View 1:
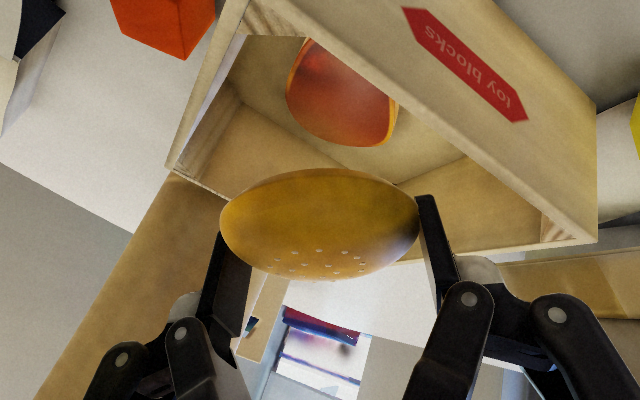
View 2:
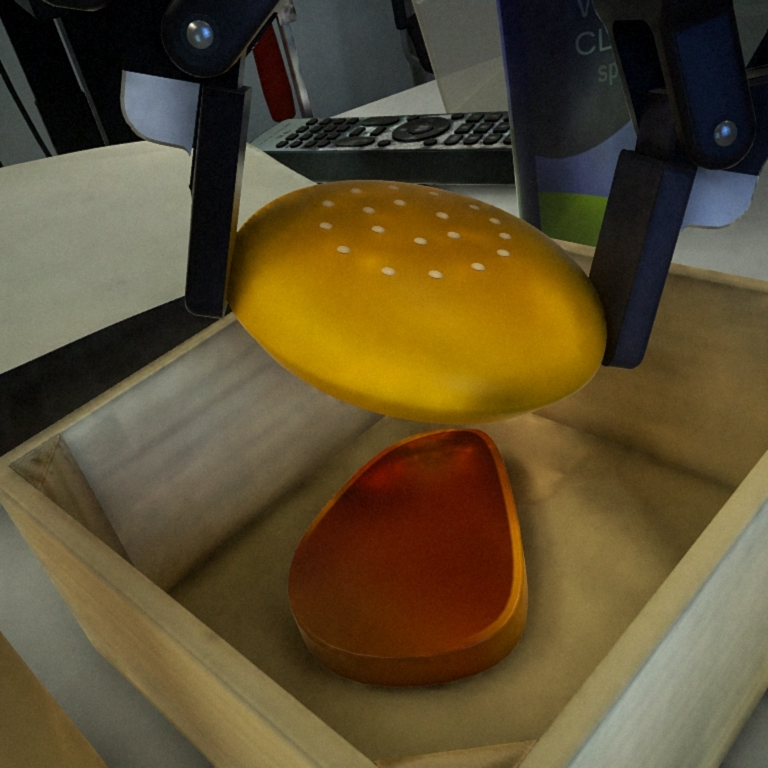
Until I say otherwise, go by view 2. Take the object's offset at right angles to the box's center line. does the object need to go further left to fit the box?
yes

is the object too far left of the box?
no

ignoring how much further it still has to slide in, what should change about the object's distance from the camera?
make it closer

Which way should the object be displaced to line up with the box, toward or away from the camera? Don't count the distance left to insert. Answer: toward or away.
toward

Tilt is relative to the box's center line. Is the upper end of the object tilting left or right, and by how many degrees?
Right, 21 degrees

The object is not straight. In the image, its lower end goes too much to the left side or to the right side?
left

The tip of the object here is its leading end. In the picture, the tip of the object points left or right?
left
